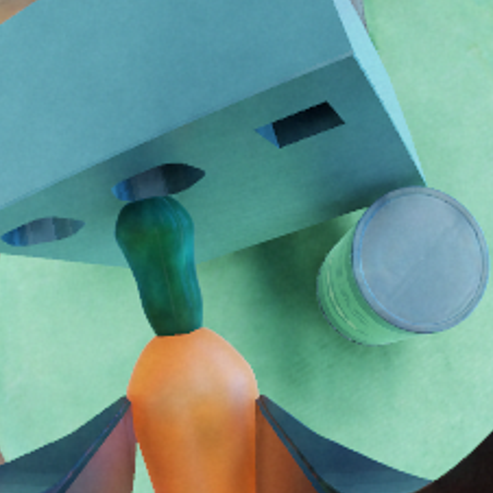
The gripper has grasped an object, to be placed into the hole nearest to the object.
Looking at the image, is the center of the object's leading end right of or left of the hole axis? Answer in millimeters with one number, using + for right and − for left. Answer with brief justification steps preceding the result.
Leading end at (145, 198), hole at (159, 182)
Gap along the axis ≈ 1.7 mm
Pushed straight in, it lands at (144, 191)
Its miss has a component of 16.4 px left
Scale that way ≈ 4.62 px/mm
Offset = 16.4 / 4.62 = 3.5 mm
Answer: -3.5

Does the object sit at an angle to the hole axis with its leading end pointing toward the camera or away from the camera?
Toward

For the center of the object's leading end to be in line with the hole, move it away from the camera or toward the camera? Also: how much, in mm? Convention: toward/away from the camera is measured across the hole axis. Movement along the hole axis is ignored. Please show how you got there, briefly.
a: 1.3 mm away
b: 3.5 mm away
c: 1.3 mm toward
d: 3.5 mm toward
Leading end at (145, 198), hole at (159, 182)
Gap along the axis ≈ 1.7 mm
Pushed straight in, it lands at (144, 191)
Its miss has a component of 5.1 px away from the camera
Scale that way ≈ 1.46 px/mm
Offset = 5.1 / 1.46 = 3.5 mm
Answer: d
